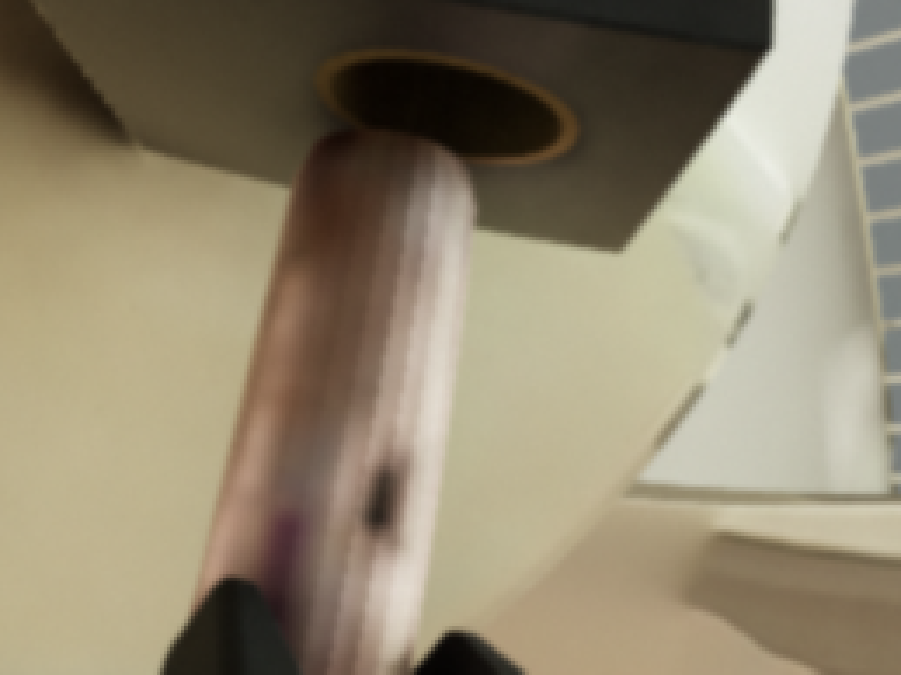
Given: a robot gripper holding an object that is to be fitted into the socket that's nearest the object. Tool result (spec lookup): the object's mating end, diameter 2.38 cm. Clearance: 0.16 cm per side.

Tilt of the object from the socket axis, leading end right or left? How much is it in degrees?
4 degrees left
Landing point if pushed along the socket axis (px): (392, 153)
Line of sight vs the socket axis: 69 degrees

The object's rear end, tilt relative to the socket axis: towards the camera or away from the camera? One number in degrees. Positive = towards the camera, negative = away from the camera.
8

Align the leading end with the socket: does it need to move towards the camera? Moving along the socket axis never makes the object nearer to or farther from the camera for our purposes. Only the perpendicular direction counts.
Yes
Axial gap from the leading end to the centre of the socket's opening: 1.7 mm
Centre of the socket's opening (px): (444, 113)
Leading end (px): (389, 166)
